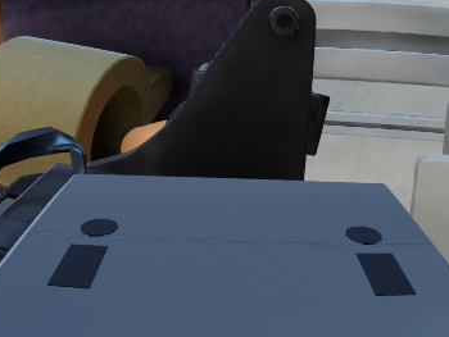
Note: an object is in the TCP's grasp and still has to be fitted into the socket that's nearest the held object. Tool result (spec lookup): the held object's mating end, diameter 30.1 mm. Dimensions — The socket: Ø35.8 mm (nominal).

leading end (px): [124, 144]
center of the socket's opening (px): [118, 137]
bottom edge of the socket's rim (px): [104, 188]
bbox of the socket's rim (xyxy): [90, 85, 141, 188]
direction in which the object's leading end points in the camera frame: [-0.93, -0.24, 0.29]
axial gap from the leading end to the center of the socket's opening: 5 mm
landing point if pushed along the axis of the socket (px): [111, 141]
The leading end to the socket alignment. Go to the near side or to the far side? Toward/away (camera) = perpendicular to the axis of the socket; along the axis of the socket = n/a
far side
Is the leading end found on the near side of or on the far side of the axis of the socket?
near side
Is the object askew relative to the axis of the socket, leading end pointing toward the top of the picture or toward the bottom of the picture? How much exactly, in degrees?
down, 2°
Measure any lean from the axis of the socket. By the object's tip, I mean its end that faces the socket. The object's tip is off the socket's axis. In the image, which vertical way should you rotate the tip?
Up
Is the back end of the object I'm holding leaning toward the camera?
Yes.
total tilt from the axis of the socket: 6°
